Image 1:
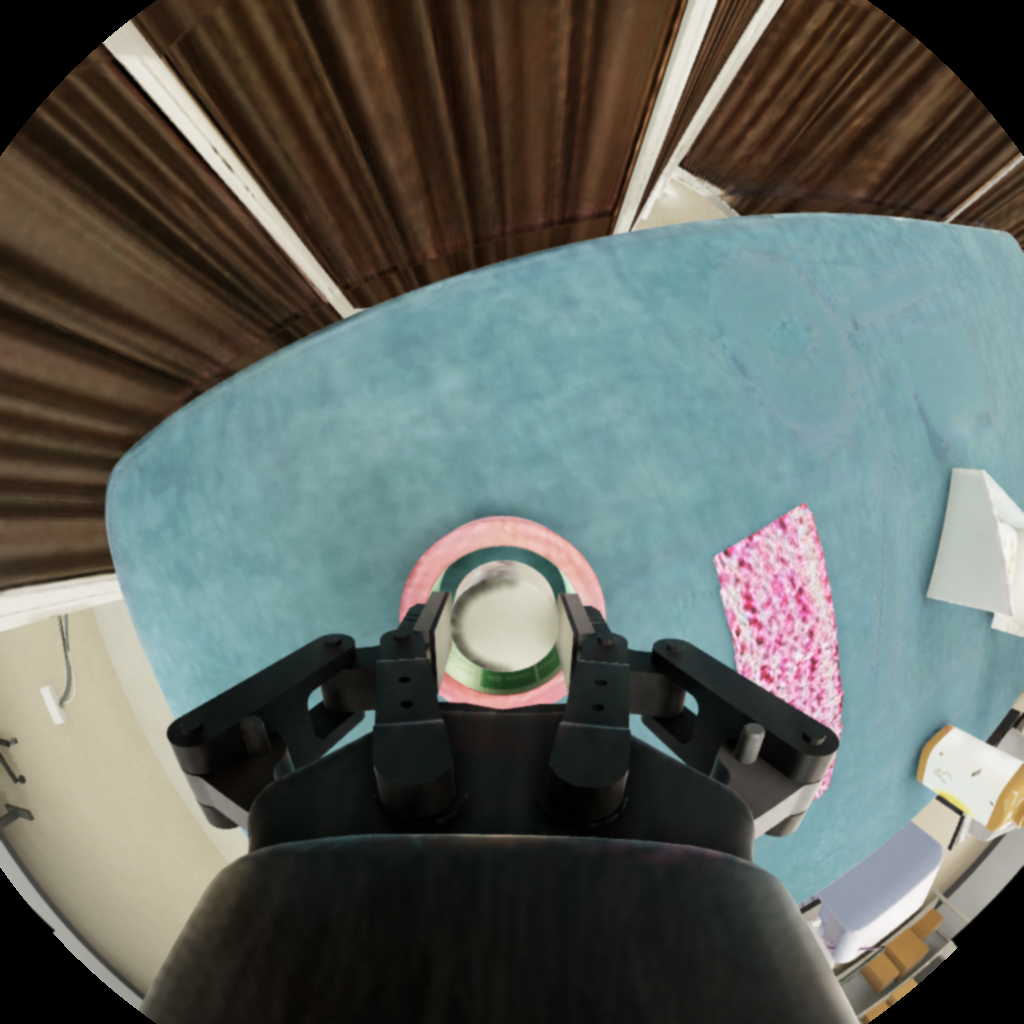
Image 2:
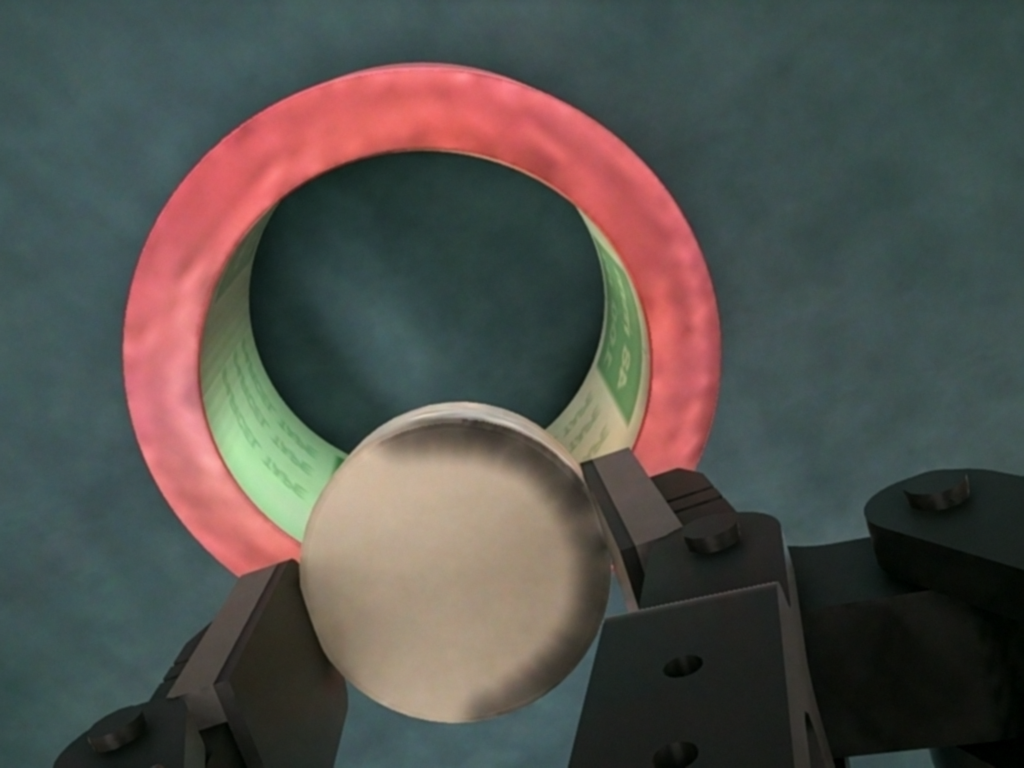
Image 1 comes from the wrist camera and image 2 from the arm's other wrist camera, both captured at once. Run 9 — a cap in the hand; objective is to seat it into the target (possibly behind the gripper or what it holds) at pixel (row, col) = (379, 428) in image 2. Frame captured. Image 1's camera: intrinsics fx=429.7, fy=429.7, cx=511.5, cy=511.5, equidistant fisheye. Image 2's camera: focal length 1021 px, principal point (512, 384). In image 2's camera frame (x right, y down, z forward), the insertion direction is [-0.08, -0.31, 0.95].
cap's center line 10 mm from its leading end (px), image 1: (504, 617)
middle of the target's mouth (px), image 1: (502, 624)

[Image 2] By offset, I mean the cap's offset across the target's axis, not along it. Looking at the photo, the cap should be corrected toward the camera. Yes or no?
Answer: Yes

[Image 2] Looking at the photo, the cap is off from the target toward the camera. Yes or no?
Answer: No
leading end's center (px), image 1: (504, 606)

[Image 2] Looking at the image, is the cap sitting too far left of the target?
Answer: No

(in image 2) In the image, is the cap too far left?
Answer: No
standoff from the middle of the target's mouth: 28 mm
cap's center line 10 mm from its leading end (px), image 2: (458, 557)
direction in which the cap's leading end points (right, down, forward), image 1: [-0.01, -0.25, 0.97]

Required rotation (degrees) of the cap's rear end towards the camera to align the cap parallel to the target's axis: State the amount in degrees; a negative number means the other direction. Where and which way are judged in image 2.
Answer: -13

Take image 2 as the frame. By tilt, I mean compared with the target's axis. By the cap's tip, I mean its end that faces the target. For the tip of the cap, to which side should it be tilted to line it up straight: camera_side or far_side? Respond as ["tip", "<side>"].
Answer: ["tip", "camera_side"]
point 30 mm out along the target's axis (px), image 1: (502, 645)
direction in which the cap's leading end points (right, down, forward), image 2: [-0.01, -0.10, 0.99]
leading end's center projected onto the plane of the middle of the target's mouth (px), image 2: (456, 464)
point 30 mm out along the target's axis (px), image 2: (428, 446)
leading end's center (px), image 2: (460, 538)
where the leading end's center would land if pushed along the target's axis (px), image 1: (504, 591)

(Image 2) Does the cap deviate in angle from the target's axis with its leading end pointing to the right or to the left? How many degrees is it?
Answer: 3° right
